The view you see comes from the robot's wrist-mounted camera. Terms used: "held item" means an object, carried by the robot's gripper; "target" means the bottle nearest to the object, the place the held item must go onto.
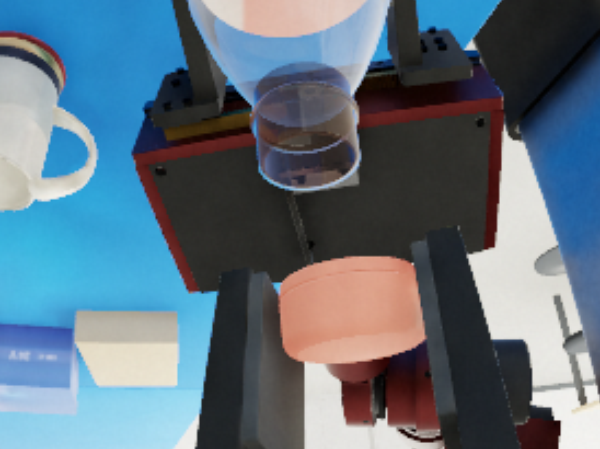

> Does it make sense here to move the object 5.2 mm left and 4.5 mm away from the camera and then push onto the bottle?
No. Tilt the object's back end 4° toward the camera, pivoting on its leading end. Then make that move, and push it straight on.
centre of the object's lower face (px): (348, 281)
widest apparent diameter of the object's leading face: 140 px
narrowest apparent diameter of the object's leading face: 46 px
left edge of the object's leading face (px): (279, 289)
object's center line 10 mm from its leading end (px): (354, 326)
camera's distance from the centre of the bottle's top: 14.2 cm
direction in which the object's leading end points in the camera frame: [-0.11, -0.91, 0.40]
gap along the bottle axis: 34.5 mm
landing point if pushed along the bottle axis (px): (329, 149)
